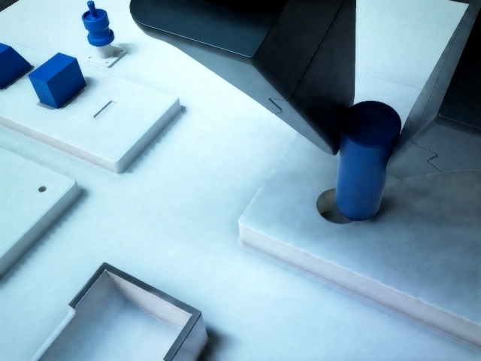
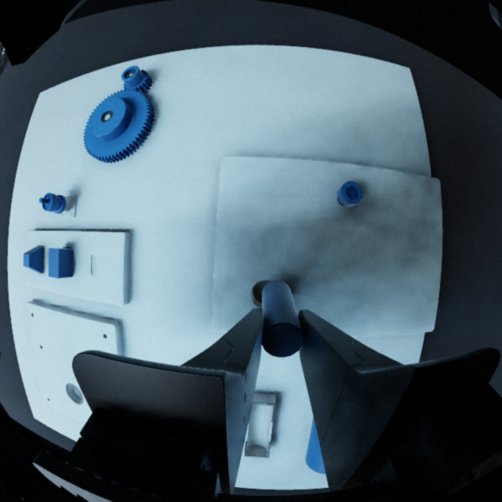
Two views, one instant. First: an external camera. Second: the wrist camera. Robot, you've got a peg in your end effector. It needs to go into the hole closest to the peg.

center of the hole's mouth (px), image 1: (339, 205)
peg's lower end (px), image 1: (357, 201)
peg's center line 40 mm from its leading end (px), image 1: (368, 140)
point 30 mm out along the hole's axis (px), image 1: (348, 148)
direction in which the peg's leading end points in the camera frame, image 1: [0.13, 0.48, 0.87]
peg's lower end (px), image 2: (276, 293)
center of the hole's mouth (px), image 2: (265, 294)
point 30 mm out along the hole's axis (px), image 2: (265, 305)
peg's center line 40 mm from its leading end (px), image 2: (281, 329)
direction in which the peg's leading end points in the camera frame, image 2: [0.04, -0.22, 0.98]
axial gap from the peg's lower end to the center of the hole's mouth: 4 mm
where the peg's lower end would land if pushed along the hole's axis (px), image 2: (276, 292)
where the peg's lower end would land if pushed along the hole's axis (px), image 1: (356, 207)
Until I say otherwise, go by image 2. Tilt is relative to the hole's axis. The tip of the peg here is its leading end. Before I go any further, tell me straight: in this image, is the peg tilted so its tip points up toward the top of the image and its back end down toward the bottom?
Yes
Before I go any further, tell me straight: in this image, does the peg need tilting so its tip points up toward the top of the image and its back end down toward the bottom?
No
